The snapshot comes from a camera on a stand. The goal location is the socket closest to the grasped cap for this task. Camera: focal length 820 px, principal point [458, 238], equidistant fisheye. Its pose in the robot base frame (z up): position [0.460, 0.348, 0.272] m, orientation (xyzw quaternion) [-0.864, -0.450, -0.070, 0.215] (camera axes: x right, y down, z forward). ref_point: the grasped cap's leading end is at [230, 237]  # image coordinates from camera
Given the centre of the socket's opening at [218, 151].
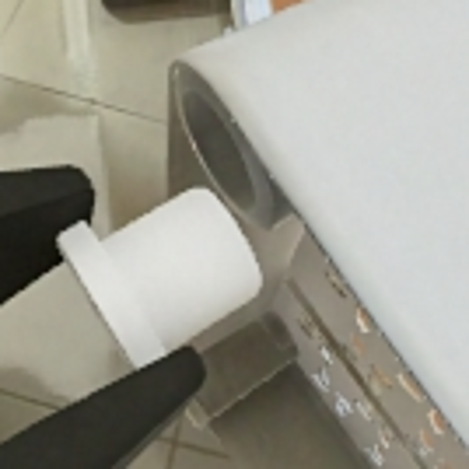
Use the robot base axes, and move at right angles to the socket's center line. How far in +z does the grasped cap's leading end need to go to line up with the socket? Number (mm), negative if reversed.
+5.5
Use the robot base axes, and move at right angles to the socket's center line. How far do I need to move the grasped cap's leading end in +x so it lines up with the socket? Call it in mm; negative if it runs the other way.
-7.0
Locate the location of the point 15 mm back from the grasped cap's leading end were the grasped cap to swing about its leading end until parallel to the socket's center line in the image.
[108, 313]
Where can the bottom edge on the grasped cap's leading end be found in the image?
[262, 291]
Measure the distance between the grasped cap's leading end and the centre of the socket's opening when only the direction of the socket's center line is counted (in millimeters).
2.6 mm
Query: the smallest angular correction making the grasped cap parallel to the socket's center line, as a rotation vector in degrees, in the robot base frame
[-1, 0, 0]
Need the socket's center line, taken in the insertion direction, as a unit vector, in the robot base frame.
[0.00, 1.00, 0.00]
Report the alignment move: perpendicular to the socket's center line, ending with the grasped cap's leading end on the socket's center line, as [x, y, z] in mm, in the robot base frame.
[-7.0, 0.0, 5.5]
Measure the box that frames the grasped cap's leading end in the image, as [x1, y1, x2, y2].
[198, 183, 265, 291]
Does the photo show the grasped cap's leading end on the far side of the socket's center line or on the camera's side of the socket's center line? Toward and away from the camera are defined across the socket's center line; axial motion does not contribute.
Far side
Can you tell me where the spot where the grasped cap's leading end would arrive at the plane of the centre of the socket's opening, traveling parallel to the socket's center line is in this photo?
[251, 225]
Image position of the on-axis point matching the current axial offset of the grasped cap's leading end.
[196, 163]
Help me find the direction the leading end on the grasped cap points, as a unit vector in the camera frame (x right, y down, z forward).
[0.75, -0.50, 0.42]
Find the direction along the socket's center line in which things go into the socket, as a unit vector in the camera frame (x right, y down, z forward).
[0.75, -0.50, 0.44]
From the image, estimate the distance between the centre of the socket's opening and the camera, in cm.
8.3 cm
